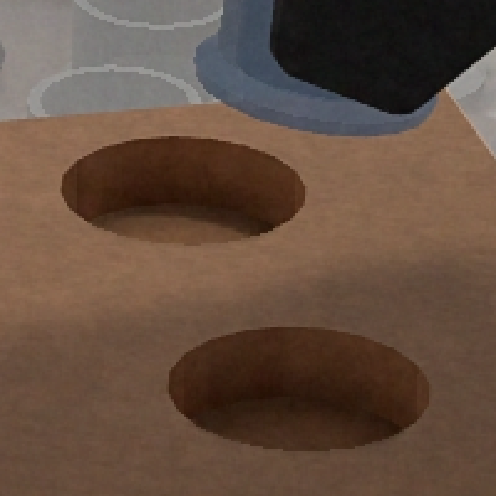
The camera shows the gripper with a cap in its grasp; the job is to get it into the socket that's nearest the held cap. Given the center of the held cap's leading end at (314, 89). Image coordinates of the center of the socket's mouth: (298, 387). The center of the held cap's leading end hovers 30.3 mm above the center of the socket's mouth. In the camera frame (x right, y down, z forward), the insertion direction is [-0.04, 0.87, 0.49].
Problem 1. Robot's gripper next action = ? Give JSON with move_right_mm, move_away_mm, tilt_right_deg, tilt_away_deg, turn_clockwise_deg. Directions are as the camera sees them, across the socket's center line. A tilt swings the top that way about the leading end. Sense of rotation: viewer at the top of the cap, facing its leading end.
{"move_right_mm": -0.2, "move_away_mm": -1.7, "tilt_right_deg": -7, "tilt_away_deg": -4, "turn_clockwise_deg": 0}
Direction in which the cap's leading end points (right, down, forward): [-0.17, 0.89, 0.42]
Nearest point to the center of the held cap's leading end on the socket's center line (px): (310, 97)
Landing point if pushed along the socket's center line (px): (301, 379)
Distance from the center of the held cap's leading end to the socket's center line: 1.7 mm
